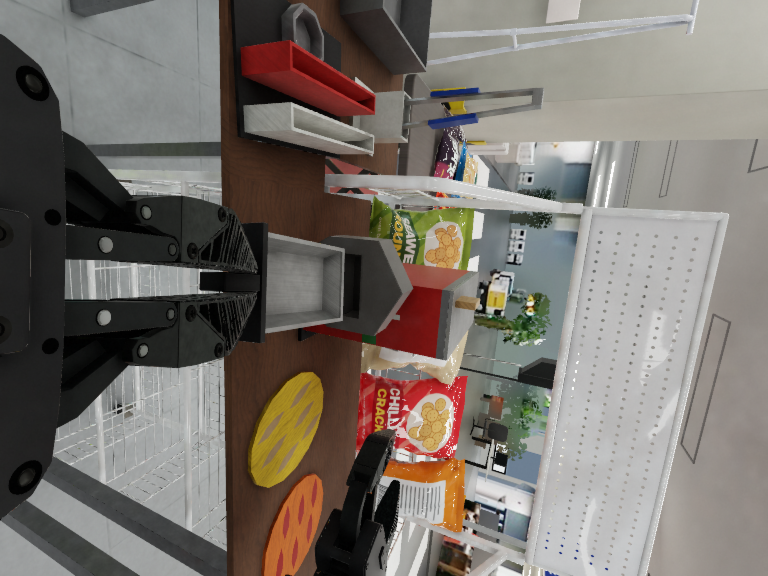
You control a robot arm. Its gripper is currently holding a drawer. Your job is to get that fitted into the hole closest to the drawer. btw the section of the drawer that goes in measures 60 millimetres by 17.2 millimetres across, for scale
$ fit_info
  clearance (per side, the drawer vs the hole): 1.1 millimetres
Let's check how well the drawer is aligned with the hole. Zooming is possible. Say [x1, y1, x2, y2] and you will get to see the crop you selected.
[110, 150, 410, 450]
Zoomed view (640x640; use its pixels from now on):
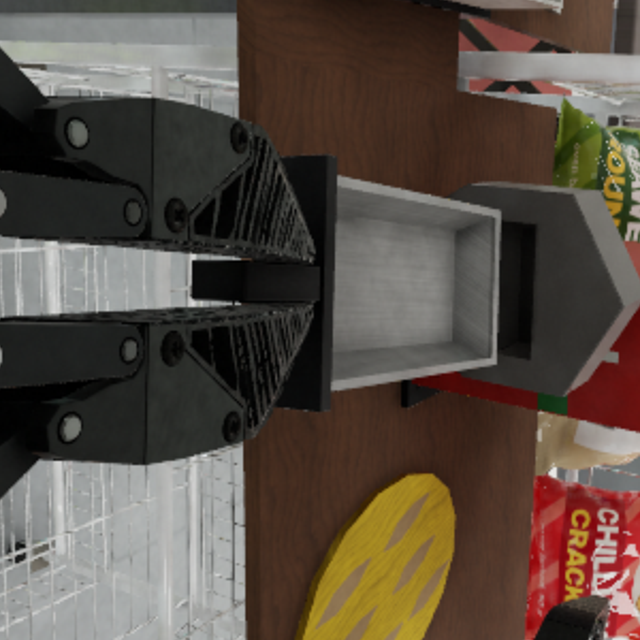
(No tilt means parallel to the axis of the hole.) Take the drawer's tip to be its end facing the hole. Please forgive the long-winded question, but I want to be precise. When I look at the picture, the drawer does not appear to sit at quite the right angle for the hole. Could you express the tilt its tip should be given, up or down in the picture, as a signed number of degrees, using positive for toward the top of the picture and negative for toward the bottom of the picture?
+9°
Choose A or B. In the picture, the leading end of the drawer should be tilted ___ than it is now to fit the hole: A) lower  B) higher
B
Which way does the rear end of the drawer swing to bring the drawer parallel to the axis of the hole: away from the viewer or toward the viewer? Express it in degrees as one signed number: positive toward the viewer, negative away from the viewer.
-4
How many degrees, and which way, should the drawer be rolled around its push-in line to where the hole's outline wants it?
6° clockwise.
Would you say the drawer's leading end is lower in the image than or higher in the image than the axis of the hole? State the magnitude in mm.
Higher, 6.1 mm
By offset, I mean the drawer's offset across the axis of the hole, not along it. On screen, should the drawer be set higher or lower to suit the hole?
lower
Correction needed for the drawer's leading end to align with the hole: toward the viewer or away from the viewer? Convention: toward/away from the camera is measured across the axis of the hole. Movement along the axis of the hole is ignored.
Away
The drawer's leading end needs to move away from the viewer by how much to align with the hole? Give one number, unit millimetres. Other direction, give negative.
+11.4
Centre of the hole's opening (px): (514, 290)
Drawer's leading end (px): (479, 287)
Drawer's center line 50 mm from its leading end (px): (402, 285)
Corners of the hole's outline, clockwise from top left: (498, 220), (536, 224), (530, 360), (493, 353)
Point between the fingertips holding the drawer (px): (295, 282)
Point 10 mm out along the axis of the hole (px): (503, 294)
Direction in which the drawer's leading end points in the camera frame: [0.38, 0.00, 0.92]
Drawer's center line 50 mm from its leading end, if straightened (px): (401, 311)
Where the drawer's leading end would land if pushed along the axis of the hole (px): (531, 270)
